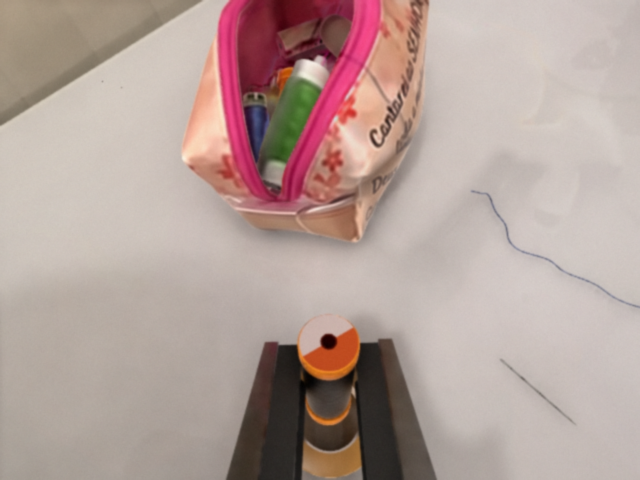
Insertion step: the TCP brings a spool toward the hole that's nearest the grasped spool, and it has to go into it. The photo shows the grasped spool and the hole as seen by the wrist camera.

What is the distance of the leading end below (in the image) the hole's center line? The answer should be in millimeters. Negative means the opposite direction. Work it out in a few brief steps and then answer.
Leading end at (328, 401), hole at (328, 412)
Gap along the axis ≈ 3.1 mm
Pushed straight in, it lands at (328, 401)
Its miss has a component of 10.9 px toward the top of the picture
Scale that way ≈ 2.71 px/mm
Offset = 10.9 / 2.71 = 4.0 mm
Final answer: -4.0
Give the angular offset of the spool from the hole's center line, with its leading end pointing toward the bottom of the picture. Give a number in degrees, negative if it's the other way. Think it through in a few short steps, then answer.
Leading end at (328, 401)
50 mm back along its center line: (328, 353)
If it were straight, that would be at (327, 391)
The difference has a component of 38.9 px toward the top of the picture
At about 3.61 px/mm, that's 38.9 / 3.61 = 10.8 mm
Its upper end leans asin(10.8 / 50) = 12° that way, so its leading end points toward the bottom of the picture
Final answer: 12
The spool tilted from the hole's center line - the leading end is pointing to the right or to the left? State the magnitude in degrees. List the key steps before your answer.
Leading end at (328, 401)
50 mm back along its center line: (328, 353)
If it were straight, that would be at (327, 391)
The difference has a component of 1.1 px to the right
At about 3.46 px/mm, that's 1.1 / 3.46 = 0.3 mm
Its upper end leans asin(0.3 / 50) = 0° that way
Final answer: 0°
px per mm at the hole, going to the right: 2.5
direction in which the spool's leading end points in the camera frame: [0.01, 0.60, 0.80]
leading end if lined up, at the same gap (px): (328, 412)
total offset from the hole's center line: 4.0 mm
